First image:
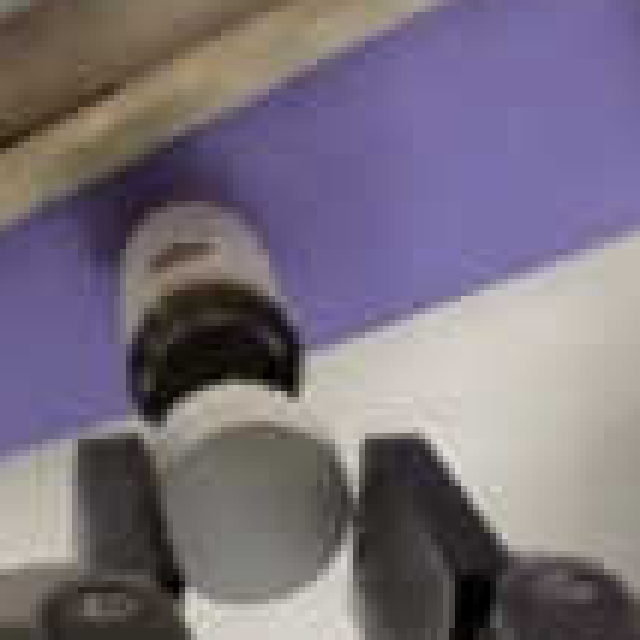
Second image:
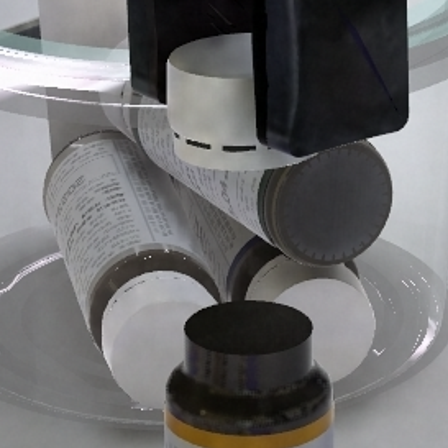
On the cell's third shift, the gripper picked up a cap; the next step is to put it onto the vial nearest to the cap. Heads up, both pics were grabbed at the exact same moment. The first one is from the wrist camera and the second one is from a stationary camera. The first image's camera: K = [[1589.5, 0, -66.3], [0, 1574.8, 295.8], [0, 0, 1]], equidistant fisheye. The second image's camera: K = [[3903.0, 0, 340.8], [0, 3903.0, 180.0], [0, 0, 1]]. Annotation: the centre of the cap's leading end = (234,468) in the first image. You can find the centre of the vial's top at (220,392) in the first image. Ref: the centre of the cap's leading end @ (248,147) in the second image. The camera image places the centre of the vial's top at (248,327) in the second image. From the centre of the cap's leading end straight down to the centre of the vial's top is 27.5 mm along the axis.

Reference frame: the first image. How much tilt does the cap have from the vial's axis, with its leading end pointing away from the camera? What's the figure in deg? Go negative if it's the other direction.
-2
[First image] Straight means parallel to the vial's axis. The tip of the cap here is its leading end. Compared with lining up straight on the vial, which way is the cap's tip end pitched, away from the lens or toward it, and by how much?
Toward the lens, 2°
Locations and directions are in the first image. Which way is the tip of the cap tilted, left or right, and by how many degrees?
Left, 4 degrees
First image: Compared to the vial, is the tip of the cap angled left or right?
Left.
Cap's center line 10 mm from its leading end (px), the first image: (249,503)
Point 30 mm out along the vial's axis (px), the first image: (239,478)
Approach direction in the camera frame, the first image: [0.10, -0.26, 0.96]
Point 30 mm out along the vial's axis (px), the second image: (248,130)
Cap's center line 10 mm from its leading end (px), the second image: (245,78)
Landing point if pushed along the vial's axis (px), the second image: (248,328)
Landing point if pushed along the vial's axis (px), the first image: (218,391)
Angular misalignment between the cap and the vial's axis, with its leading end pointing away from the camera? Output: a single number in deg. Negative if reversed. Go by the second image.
-4
